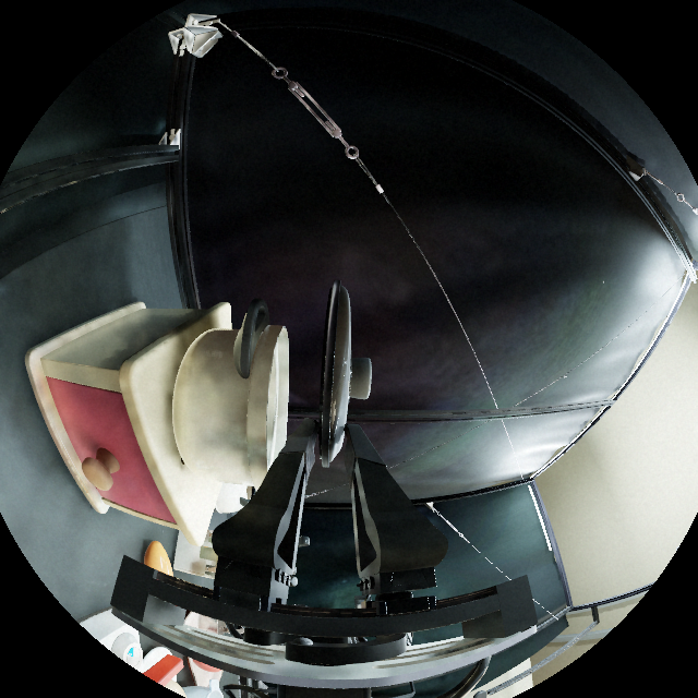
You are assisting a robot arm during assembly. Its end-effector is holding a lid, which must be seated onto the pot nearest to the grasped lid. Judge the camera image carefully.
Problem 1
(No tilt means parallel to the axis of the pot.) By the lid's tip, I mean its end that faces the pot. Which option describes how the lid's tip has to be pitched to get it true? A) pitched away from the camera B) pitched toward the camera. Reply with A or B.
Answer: B

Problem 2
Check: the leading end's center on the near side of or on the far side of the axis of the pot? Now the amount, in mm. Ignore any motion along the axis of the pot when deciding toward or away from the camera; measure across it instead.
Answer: Hard to tell from this view: somewhere between 14.0 mm to the near side and 10.0 mm to the far side. I'd look again from closer, or from another side.
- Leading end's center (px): (326, 373)
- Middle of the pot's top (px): (280, 410)
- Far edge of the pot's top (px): (288, 406)
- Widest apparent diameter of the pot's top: 170 px
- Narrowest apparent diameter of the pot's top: 21 px
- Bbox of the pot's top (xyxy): [266, 325, 289, 494]
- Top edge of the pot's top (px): (286, 327)
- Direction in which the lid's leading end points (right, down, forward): [-1.00, -0.06, -0.04]
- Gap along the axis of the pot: 29.6 mm
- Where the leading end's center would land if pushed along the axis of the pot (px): (281, 370)
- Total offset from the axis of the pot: 29.1 mm
